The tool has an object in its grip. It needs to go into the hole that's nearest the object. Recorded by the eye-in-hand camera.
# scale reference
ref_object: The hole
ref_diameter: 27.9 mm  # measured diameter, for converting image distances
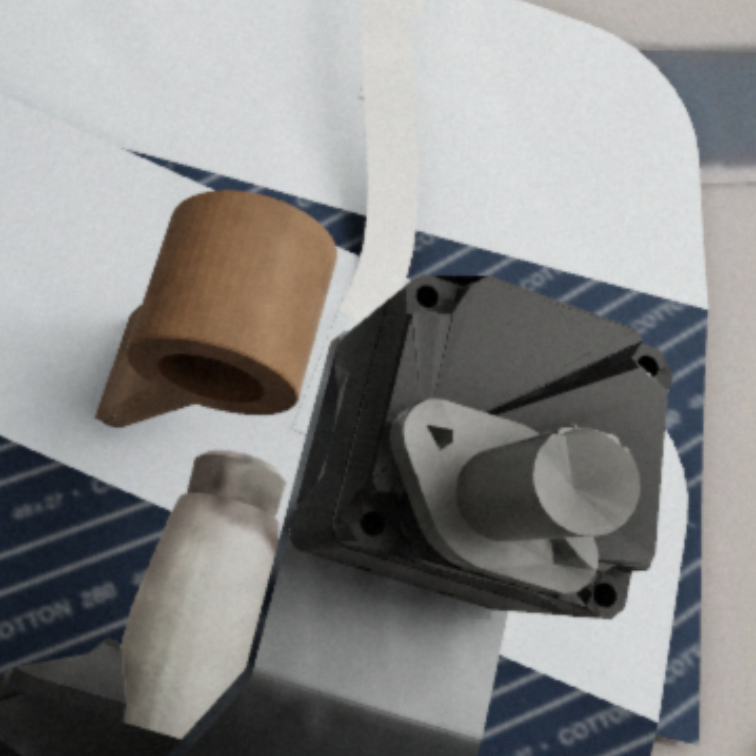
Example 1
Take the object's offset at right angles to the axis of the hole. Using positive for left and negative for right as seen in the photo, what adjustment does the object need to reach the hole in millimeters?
+13 mm

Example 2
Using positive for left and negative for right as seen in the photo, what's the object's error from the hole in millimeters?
-13 mm

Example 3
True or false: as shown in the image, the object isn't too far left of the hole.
True
